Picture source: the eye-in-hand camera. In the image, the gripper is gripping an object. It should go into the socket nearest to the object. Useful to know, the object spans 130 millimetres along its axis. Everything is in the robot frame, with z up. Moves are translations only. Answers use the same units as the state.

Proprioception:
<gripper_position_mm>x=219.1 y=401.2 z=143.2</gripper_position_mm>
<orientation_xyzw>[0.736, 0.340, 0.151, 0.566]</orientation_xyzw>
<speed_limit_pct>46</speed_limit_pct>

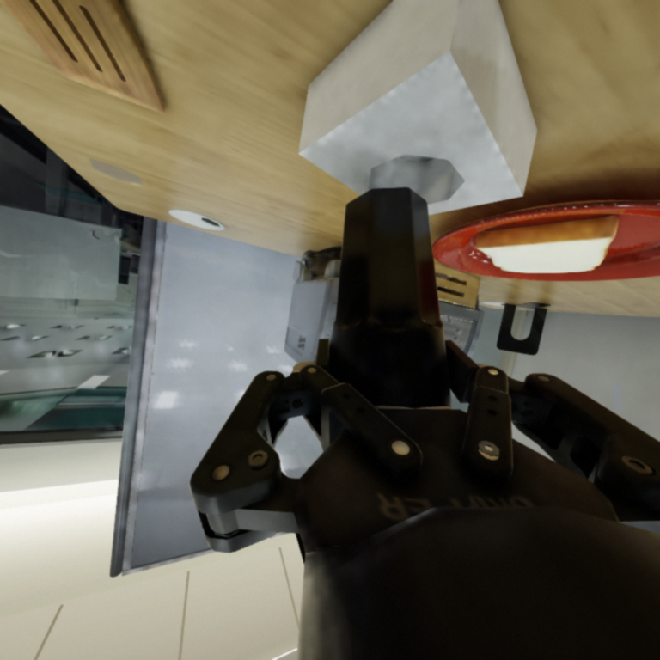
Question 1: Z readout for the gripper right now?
143.2

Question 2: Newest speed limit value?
46%
